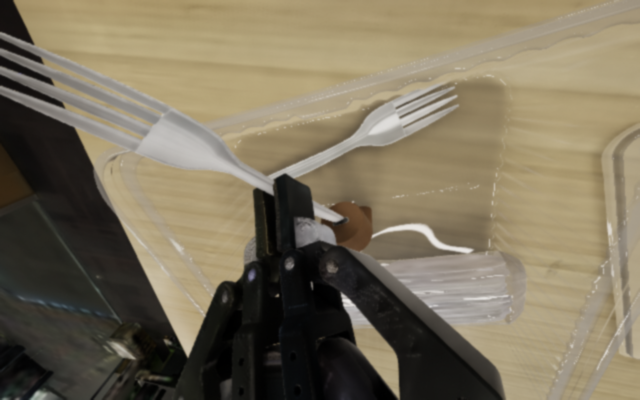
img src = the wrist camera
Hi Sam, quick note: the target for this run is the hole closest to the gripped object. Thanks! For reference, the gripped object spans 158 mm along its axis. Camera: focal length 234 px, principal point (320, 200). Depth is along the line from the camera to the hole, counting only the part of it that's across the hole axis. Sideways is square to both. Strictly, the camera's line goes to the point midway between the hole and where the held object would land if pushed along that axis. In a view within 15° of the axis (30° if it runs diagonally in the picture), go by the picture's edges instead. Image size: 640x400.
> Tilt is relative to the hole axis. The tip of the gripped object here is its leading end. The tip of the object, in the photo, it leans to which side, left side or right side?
right
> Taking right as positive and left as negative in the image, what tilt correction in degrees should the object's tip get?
-13°
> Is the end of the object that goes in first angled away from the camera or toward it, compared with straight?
away
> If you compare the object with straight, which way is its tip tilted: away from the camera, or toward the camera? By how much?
Away from the camera, 4 degrees
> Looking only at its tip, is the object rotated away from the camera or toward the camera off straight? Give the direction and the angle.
Away from the camera, 4°
